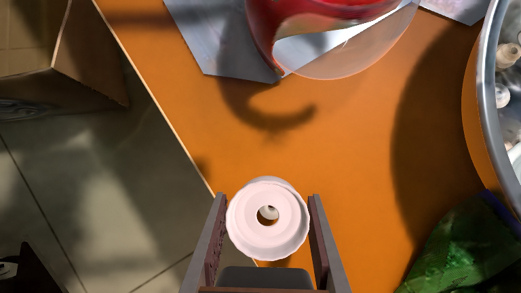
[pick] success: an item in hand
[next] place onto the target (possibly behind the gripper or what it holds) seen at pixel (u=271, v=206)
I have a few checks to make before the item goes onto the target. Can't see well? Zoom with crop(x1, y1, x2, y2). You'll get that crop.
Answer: crop(200, 170, 320, 290)
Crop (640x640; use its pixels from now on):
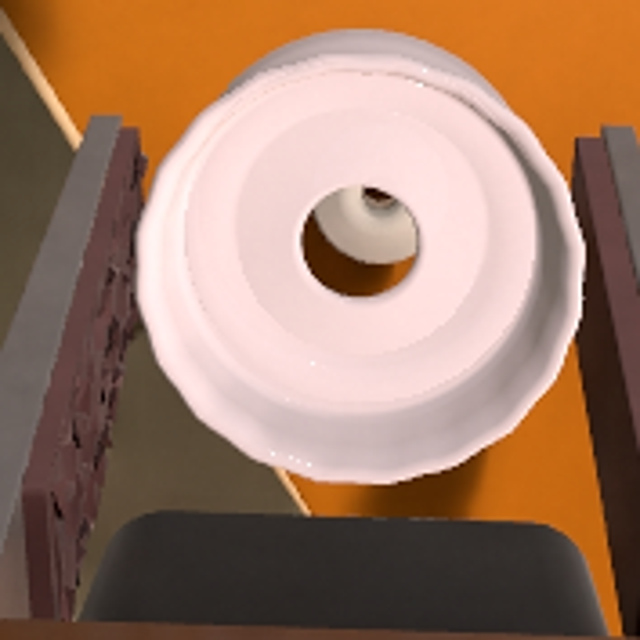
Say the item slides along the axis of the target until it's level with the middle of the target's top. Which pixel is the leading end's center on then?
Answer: [361, 193]
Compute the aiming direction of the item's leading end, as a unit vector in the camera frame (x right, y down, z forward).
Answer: [0.04, -0.14, 0.99]
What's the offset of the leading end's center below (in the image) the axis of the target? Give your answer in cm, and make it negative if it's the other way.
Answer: 0.01
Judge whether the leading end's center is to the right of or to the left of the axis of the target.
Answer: Left
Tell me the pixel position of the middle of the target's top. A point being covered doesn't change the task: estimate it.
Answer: [379, 193]
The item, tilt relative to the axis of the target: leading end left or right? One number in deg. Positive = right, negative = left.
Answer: 0
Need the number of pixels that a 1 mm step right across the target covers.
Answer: 8.2
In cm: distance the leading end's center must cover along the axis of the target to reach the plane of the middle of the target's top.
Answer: Can't tell exactly from nearly end-on: about 0.20 to 2.30 cm. A look from the side would help.
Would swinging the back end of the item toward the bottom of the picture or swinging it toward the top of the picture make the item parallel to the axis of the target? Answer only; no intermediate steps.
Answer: Up
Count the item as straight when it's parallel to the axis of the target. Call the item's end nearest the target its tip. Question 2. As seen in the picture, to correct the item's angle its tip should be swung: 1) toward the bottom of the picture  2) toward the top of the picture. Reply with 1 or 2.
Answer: 1
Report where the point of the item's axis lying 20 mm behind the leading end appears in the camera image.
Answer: [358, 263]
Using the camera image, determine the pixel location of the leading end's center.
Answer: [360, 199]
